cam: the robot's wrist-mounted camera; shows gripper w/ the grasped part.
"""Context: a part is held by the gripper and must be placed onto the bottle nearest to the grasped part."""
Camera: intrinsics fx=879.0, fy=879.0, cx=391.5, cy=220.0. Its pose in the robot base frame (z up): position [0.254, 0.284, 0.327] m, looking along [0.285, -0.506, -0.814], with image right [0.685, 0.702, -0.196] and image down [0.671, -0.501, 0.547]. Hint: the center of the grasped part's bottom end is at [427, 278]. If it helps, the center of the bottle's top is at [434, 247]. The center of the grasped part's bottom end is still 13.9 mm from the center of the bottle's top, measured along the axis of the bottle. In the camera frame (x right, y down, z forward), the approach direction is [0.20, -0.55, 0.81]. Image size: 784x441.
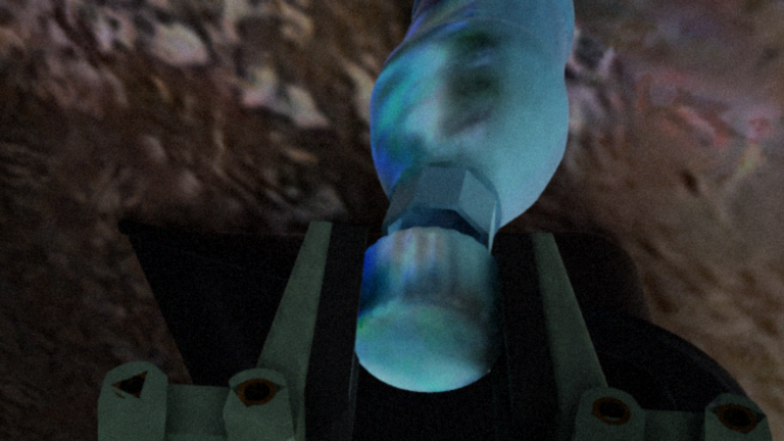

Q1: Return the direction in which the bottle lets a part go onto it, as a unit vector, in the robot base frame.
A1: [0.00, 0.00, -1.00]

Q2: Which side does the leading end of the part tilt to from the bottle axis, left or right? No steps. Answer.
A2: left

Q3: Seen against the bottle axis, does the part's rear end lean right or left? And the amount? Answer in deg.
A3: right, 10°

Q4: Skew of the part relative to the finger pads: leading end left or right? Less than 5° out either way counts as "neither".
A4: neither

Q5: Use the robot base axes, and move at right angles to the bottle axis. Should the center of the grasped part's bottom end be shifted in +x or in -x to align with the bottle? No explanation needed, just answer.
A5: +x

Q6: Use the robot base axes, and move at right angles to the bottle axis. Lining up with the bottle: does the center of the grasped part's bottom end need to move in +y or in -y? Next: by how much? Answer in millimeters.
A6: -y, 1.7 mm

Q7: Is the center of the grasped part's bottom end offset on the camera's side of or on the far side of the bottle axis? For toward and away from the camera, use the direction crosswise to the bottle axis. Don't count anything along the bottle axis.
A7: camera's side

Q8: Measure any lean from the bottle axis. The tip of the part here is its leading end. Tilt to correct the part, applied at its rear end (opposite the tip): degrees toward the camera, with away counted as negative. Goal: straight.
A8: 7°

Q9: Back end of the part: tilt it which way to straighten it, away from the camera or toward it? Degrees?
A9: Toward the camera, 7°

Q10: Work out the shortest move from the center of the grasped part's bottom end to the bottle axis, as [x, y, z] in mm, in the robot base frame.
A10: [0.8, -1.7, 0.0]

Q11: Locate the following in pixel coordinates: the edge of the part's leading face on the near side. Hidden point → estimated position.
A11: [443, 226]

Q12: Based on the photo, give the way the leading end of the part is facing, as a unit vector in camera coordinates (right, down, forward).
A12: [0.04, -0.68, 0.73]

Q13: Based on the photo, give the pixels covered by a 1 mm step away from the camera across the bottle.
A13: 3.5

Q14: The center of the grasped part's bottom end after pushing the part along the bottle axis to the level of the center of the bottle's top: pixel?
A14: [437, 241]

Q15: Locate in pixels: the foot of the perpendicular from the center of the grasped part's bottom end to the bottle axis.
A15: [424, 284]
